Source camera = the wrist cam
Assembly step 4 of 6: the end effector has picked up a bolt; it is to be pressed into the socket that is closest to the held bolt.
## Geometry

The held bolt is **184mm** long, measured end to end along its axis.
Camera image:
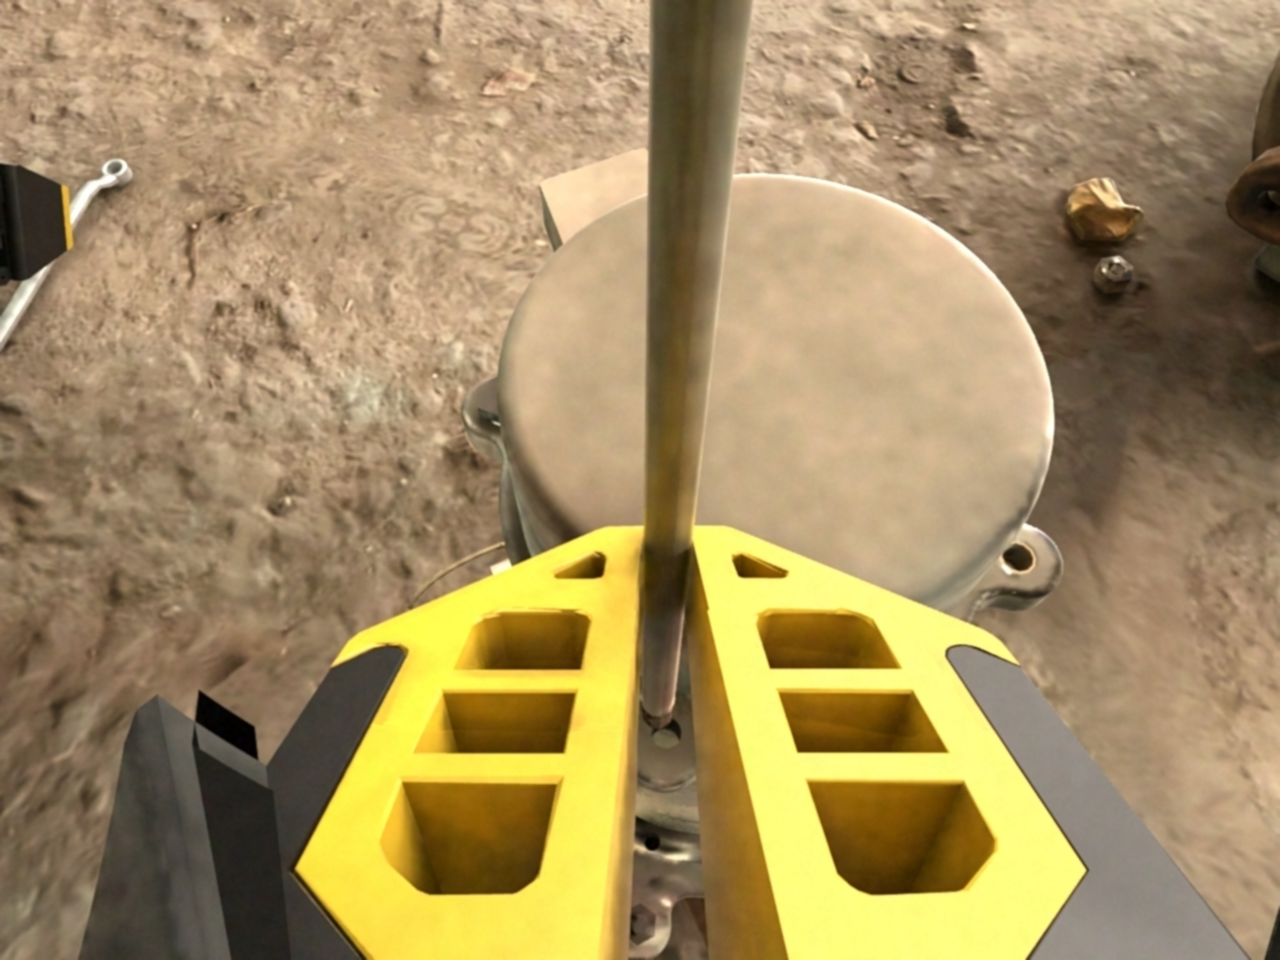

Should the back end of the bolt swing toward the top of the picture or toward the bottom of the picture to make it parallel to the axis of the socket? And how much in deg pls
Down, 3 deg
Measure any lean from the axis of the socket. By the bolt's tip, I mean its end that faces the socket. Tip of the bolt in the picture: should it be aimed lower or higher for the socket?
higher
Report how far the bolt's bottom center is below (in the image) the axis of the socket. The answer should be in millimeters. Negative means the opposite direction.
2.1
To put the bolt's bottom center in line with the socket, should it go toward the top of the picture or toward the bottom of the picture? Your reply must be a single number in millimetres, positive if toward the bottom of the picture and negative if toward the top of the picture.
-2.1
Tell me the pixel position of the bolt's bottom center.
(657,714)
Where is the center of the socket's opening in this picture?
(666,732)
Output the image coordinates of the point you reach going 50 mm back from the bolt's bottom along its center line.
(664,594)
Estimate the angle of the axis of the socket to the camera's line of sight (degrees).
13 deg
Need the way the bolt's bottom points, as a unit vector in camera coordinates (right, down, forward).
[0.00, 0.52, 0.85]
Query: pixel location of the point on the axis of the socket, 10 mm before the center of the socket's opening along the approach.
(667,720)
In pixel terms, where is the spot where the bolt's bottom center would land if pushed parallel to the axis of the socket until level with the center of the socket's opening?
(655,743)
